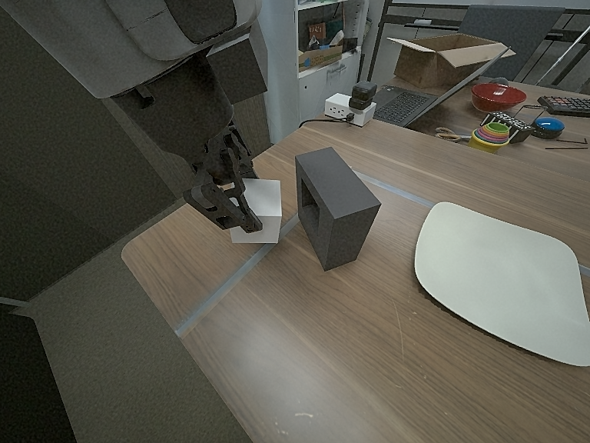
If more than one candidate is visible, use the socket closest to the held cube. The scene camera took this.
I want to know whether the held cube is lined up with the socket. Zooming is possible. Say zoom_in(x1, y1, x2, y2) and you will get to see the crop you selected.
zoom_in(230, 150, 360, 280)
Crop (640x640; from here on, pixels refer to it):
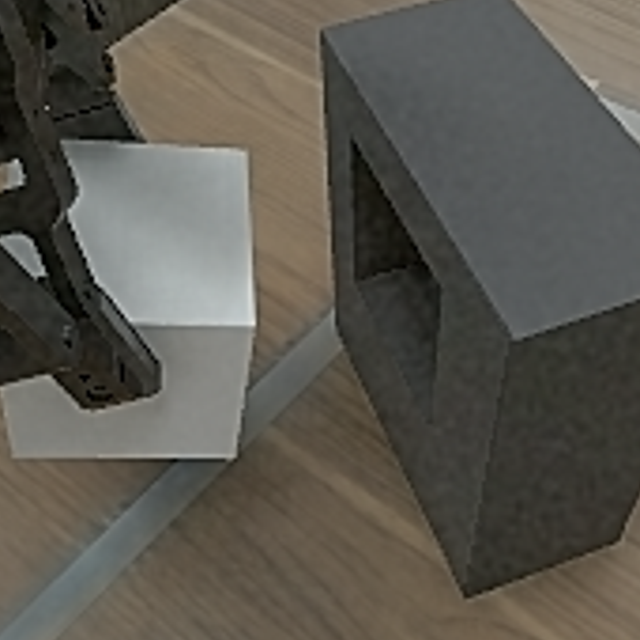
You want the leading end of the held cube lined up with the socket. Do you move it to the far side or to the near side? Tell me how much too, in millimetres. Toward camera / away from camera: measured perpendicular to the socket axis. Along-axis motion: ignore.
Hard to tell from this view: probably between 9 mm to the near side and 10 mm to the far side. A closer look or another angle would help.
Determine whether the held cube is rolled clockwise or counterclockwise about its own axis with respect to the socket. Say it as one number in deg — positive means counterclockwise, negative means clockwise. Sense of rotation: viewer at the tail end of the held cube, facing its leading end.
-2.6
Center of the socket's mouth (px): [391, 285]
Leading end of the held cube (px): [241, 307]
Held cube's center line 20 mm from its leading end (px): [173, 305]
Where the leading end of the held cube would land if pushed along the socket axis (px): [383, 264]
